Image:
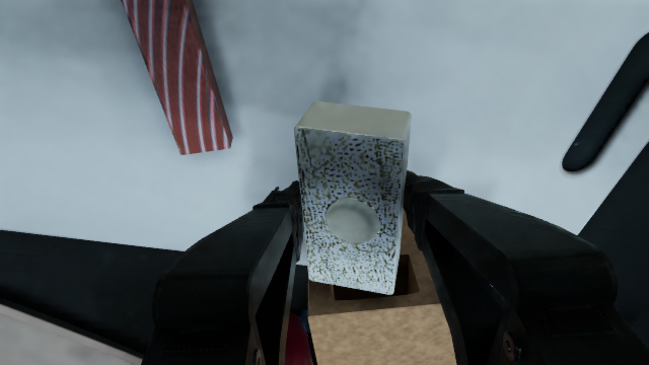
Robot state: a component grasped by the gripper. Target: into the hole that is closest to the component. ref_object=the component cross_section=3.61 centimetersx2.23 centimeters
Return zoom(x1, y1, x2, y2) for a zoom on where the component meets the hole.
zoom(210, 70, 480, 340)
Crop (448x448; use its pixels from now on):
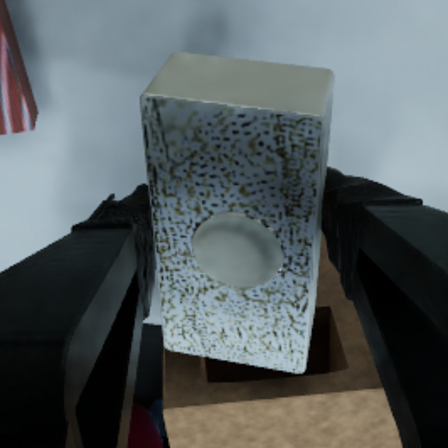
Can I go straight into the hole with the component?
Not yet. Swing the component's tail end 4 deg left, pivoting on its leading end. Twist it 17 deg counterclockwise, as seen from its tail end. Move the component 7.3 mm right and 0.6 mm towards the camera. Then slide it straight in.
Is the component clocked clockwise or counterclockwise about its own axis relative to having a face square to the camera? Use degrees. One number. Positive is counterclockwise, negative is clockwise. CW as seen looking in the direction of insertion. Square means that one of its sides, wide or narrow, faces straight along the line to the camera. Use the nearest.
-12
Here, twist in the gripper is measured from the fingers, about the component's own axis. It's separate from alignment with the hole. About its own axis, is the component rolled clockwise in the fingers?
Yes
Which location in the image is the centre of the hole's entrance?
(269, 343)
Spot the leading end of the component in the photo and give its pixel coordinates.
(241, 331)
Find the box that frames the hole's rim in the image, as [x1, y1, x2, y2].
[198, 305, 349, 385]
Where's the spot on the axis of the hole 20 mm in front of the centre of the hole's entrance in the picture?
(266, 287)
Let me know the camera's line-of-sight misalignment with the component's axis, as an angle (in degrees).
43 deg
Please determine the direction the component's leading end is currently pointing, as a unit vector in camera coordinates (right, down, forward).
[0.05, 0.82, 0.56]
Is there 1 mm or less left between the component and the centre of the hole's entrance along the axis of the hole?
No
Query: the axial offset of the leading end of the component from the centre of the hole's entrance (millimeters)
4.6 mm
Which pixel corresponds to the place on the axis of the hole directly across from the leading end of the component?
(268, 331)
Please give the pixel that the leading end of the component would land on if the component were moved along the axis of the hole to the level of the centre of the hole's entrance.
(242, 343)
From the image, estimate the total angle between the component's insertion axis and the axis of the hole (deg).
4 deg
